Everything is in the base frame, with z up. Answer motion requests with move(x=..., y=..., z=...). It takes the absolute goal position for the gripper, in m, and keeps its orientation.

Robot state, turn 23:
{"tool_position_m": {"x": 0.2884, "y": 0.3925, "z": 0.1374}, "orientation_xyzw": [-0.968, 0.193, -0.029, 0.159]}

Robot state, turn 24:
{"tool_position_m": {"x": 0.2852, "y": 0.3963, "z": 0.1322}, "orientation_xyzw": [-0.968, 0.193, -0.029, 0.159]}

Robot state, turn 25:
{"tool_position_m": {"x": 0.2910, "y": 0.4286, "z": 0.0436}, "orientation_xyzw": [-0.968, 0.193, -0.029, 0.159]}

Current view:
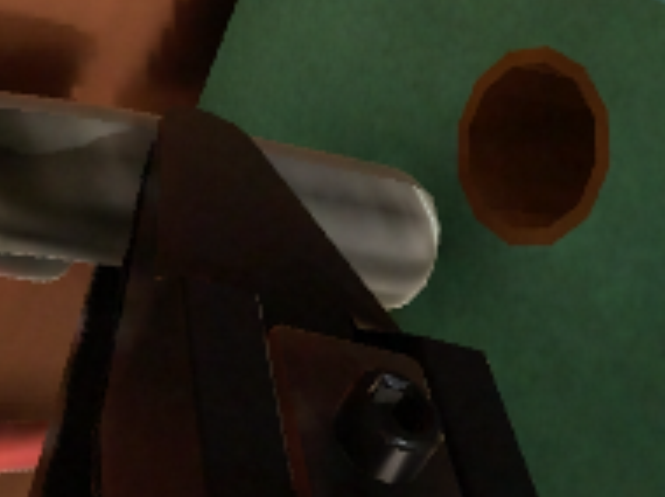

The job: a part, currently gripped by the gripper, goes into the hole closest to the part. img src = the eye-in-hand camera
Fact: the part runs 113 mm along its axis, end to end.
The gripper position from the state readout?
{"x": 0.2910, "y": 0.4286, "z": 0.0436}
